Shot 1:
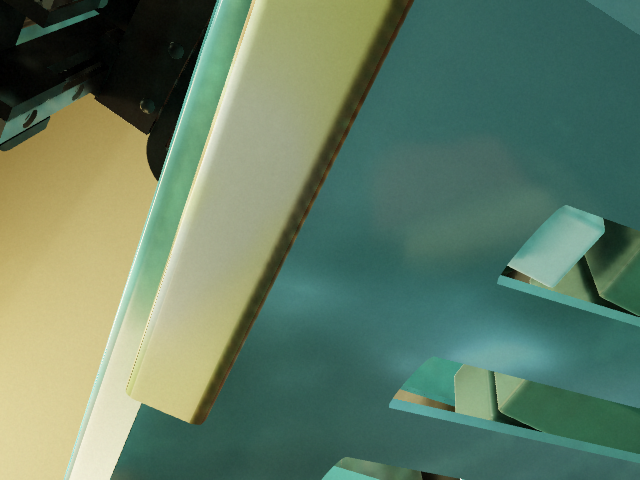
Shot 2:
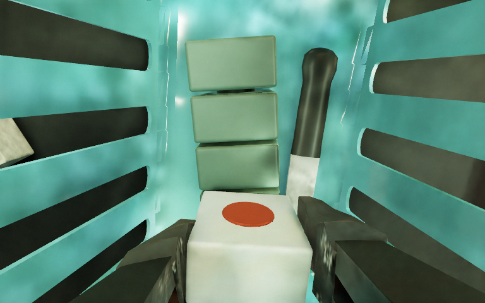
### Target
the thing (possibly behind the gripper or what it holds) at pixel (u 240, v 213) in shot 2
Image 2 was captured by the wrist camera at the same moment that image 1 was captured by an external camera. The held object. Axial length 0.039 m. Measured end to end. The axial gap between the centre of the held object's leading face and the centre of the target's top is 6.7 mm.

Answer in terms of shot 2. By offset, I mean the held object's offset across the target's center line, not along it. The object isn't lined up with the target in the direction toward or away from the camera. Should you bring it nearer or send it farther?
Farther

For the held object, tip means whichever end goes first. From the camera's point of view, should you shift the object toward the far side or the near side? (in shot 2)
The far side

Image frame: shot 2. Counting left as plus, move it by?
2 mm

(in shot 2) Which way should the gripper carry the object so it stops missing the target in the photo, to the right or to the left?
It should carry it to the left.

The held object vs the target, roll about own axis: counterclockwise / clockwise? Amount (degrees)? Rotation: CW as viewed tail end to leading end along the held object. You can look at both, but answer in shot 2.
7.5° clockwise

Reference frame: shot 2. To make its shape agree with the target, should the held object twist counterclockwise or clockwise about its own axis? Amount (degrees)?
7.5° counterclockwise

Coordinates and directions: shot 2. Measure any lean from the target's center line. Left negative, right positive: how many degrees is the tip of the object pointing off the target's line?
-3.0°

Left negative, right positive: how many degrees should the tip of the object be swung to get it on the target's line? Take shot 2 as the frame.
3.0°
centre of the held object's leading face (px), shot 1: [575, 221]
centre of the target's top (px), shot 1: [607, 228]
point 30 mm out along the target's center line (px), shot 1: [500, 174]
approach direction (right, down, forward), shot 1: [0.90, 0.43, 0.09]
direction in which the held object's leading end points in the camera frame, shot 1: [0.89, 0.45, 0.04]
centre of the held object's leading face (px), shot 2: [244, 214]
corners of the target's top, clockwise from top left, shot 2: [198, 194], [280, 191], [281, 232], [202, 235]
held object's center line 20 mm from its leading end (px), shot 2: [246, 241]
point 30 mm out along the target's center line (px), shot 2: [236, 254]
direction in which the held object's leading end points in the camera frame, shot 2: [-0.02, -0.24, 0.97]
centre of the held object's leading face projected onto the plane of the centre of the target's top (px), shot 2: [245, 207]
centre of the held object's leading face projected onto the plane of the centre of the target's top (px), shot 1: [598, 232]

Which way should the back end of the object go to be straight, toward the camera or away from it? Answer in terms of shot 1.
Toward the camera, by 2.9°.

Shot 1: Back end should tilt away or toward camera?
toward
